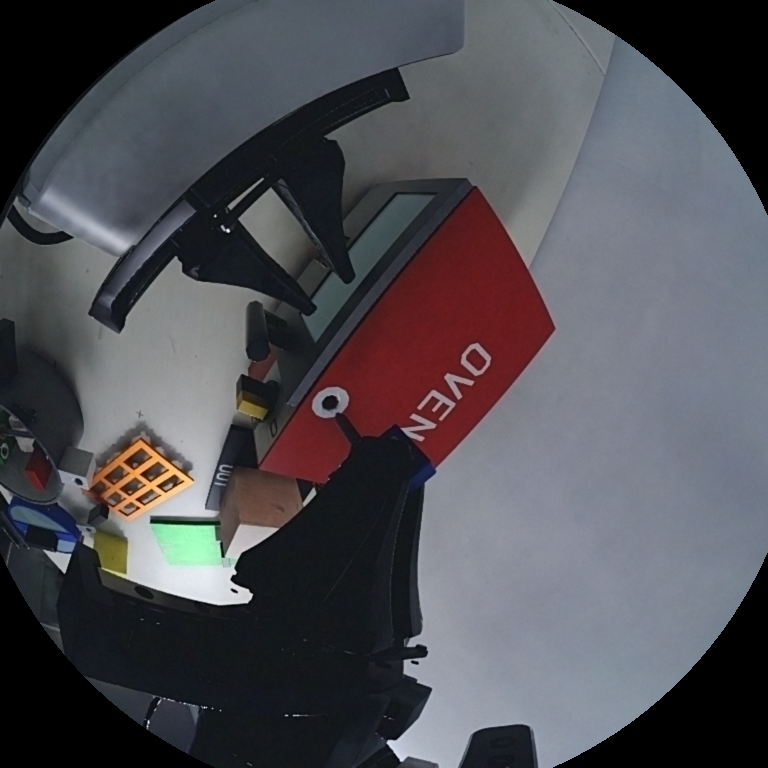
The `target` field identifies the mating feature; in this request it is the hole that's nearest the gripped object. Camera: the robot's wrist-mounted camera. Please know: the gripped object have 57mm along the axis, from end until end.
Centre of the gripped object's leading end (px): (337, 413)
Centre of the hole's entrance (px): (330, 402)
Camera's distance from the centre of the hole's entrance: 15.4 cm
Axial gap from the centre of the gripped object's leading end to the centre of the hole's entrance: 10.3 mm
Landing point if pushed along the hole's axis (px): (331, 401)
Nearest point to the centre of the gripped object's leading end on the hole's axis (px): (336, 415)
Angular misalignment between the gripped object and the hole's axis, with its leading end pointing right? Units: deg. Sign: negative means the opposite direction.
-6
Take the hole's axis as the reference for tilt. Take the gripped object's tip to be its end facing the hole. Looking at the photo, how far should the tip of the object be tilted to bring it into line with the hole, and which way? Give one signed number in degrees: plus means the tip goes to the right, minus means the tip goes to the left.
6°
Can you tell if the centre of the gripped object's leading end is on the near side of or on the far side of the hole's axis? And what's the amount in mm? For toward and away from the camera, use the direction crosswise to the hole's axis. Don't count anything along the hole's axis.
0.6 mm to the near side
